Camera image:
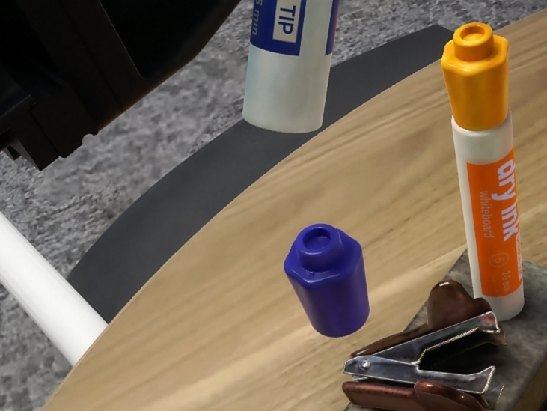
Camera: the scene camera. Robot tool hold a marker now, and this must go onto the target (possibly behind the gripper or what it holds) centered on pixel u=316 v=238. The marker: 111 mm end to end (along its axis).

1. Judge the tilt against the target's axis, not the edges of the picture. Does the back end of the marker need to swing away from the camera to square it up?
No
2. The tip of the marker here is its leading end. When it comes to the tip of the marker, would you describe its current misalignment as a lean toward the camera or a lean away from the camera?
Toward
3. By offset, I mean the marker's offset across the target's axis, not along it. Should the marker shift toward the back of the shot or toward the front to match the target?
Toward the front
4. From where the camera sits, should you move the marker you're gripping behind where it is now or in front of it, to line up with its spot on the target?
In front
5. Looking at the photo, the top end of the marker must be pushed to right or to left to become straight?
left
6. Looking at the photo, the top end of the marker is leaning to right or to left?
right
